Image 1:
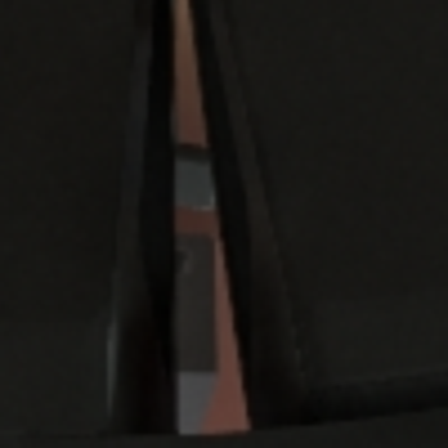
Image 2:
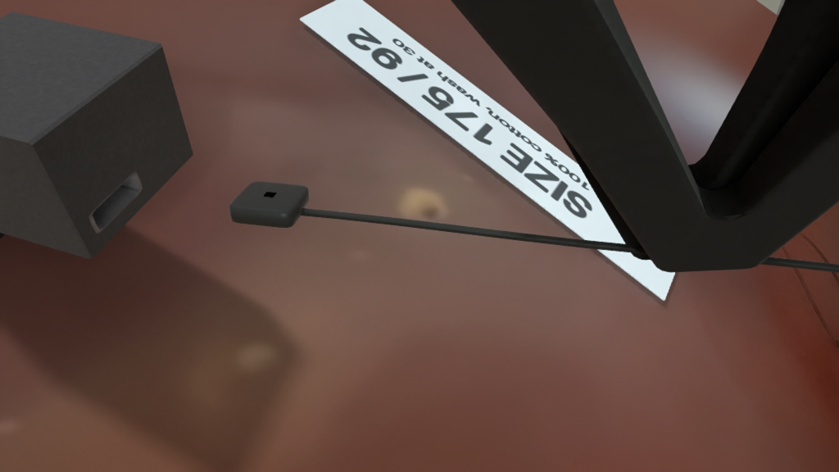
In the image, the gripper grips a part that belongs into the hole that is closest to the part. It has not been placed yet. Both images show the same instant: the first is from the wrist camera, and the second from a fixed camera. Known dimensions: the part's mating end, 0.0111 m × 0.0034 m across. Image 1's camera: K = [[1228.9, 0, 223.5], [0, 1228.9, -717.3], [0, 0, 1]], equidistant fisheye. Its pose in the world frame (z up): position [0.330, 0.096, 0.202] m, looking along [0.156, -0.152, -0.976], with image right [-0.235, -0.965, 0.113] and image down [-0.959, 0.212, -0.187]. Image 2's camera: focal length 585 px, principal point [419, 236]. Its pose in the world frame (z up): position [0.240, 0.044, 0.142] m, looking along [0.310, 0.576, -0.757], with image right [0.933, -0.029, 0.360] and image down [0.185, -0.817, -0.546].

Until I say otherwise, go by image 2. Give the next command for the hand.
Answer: Swing the part's rear end 8° toward the bottom of the picture and 3° nearer to the camera, pivoting on its leading end. Twist it 15° anticlockwise, as seen from its rear end. Shift the part 6.0 mm toward the bottom of the picture and 7.6 mm further from the camera. Then push it straight in.
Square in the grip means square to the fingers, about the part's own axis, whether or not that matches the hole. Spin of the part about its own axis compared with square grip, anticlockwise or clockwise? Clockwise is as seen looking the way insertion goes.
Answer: clockwise
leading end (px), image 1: [173, 197]
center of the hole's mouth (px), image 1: [145, 258]
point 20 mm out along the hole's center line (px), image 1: [163, 180]
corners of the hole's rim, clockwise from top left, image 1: [104, 242], [188, 250], [188, 273], [102, 265]
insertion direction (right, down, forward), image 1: [-0.15, 0.98, 0.15]
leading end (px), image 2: [239, 200]
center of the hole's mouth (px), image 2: [117, 201]
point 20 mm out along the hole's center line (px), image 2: [209, 227]
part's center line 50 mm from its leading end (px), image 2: [535, 234]
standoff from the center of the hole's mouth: 28.4 mm
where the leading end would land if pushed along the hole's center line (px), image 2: [98, 163]
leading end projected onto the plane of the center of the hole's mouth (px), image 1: [147, 309]
